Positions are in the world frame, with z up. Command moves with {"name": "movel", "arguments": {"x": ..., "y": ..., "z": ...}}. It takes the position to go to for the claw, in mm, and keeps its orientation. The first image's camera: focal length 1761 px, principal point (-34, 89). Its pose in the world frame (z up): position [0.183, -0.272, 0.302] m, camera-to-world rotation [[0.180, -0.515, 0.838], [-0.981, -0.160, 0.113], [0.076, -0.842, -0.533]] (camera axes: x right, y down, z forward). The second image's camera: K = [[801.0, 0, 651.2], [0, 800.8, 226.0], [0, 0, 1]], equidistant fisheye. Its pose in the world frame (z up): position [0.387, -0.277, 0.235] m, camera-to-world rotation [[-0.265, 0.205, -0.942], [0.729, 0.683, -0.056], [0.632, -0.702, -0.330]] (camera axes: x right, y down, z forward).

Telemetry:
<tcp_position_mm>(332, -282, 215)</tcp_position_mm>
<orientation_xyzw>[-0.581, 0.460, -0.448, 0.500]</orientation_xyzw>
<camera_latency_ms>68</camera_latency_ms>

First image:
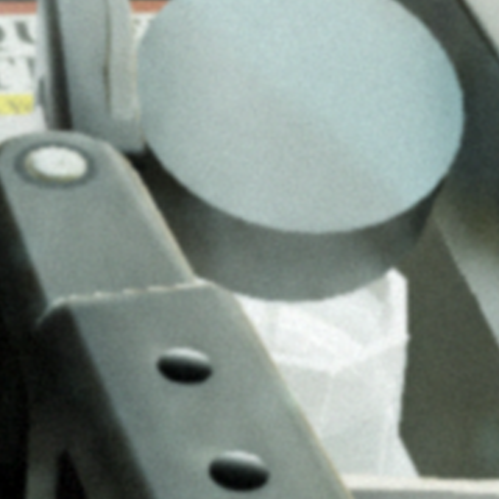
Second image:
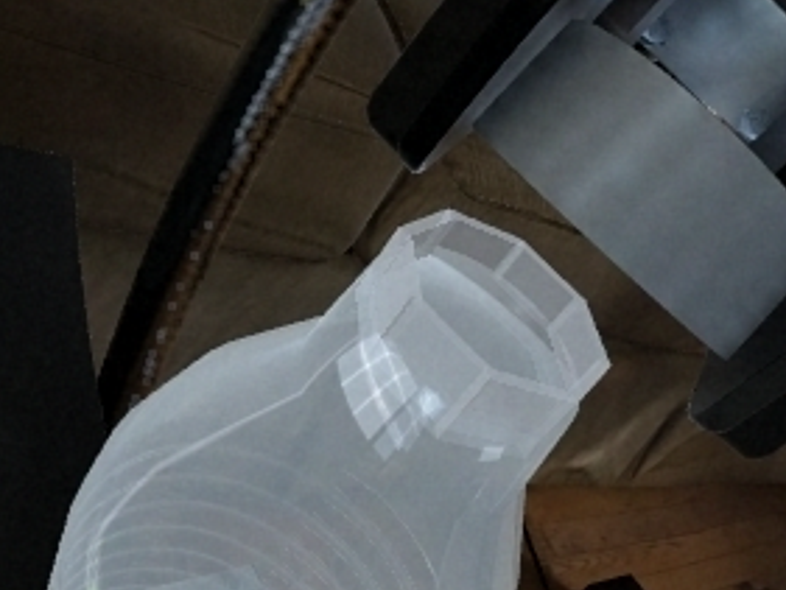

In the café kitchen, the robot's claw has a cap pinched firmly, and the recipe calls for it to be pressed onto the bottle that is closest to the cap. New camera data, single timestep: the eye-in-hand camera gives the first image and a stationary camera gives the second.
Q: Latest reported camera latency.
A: 68 ms
